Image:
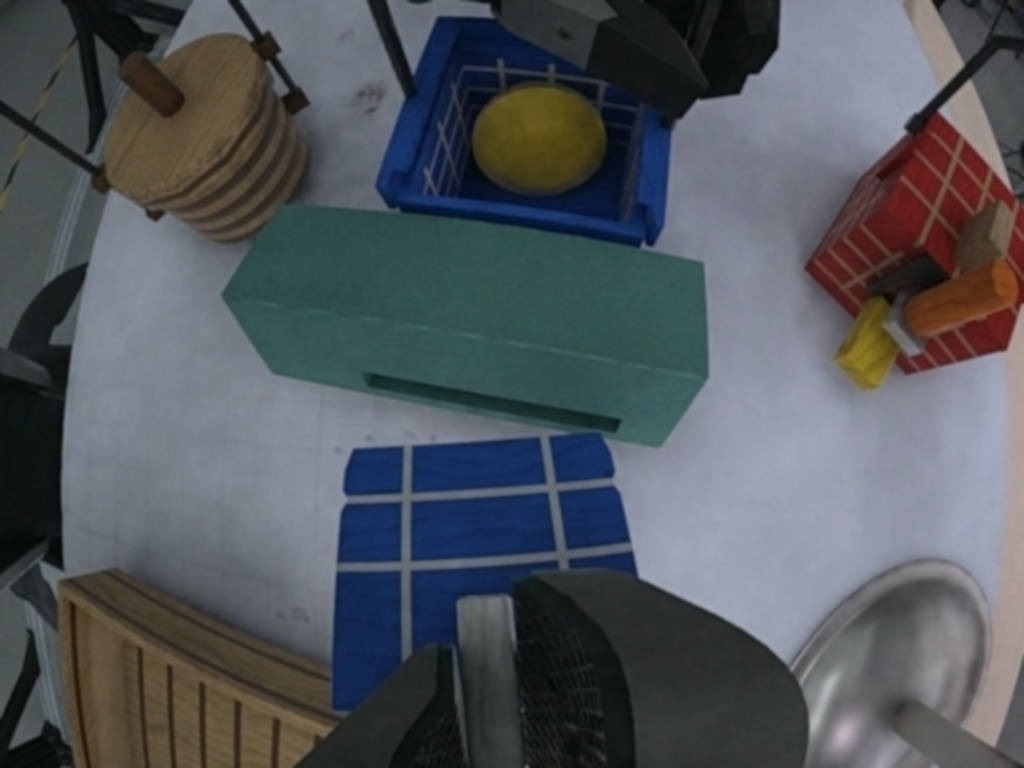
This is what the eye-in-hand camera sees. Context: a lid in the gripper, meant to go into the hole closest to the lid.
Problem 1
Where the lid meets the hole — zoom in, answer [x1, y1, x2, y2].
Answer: [130, 198, 700, 768]
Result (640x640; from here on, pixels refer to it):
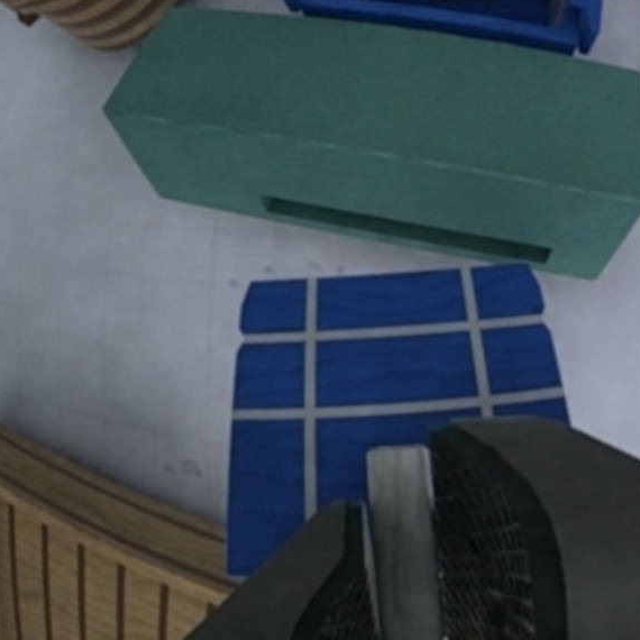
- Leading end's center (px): [388, 276]
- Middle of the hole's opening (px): [401, 229]
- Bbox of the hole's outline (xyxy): [257, 193, 553, 264]
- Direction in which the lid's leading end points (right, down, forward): [-0.09, -0.76, 0.64]
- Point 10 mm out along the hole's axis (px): [392, 265]
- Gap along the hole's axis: 14 mm
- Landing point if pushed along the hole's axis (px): [401, 226]
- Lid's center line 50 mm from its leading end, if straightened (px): [338, 486]
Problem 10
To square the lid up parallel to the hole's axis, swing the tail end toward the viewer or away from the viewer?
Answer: Away
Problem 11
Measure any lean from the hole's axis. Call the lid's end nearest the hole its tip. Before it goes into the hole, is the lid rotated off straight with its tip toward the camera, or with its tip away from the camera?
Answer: It's rotated with its tip away from the camera.
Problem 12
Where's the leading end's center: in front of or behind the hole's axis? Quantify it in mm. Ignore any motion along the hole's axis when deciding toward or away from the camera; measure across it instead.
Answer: In front, 2 mm
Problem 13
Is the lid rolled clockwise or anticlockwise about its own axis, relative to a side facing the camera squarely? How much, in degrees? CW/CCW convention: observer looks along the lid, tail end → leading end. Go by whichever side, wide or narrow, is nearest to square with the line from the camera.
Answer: Anticlockwise, 1 degree
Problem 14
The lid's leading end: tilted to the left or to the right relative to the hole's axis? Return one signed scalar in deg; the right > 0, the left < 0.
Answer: -14
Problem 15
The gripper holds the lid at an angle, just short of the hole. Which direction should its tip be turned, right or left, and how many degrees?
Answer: Right, 14 degrees
